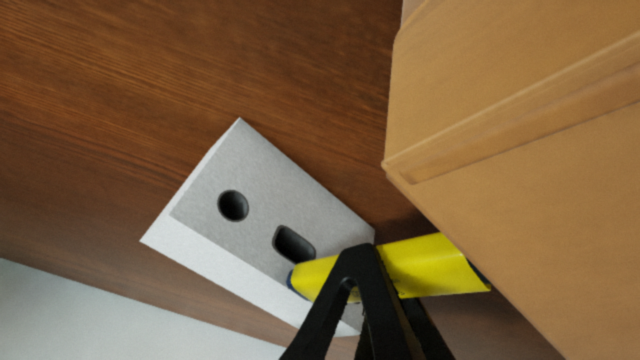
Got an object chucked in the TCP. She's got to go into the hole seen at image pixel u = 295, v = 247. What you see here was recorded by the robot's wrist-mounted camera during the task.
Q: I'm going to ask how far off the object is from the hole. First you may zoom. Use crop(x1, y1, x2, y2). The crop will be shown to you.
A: crop(80, 50, 390, 360)
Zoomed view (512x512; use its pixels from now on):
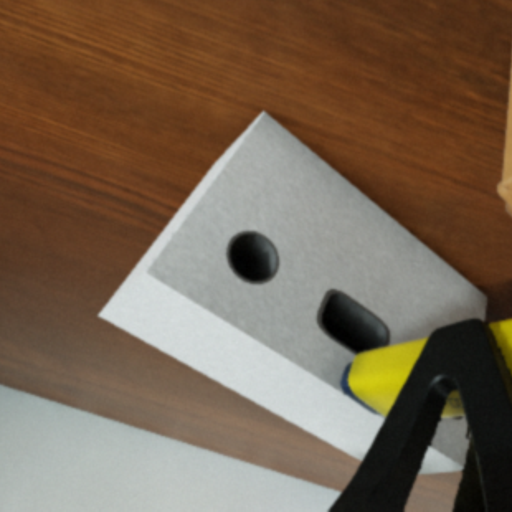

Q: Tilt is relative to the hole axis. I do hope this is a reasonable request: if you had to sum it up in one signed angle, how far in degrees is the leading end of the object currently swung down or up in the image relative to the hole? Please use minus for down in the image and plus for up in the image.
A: +4.9°

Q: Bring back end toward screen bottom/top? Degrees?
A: Toward screen top, 4.9°

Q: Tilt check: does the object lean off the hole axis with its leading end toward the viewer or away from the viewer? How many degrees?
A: Toward, 4.7 degrees

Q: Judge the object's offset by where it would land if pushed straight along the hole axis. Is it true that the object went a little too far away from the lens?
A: No

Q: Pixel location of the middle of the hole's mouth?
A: [355, 326]

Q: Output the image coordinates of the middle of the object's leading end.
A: [361, 389]

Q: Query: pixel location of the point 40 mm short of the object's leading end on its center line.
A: [475, 372]

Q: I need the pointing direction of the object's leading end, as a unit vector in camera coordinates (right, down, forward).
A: [-0.74, 0.32, 0.59]

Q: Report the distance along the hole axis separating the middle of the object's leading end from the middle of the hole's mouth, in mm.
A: 4.6 mm

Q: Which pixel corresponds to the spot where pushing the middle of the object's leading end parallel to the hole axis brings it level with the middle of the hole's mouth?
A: [351, 392]

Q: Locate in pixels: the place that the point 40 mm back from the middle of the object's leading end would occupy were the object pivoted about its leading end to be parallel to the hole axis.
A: [463, 362]

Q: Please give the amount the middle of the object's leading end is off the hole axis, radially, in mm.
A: 20.4 mm
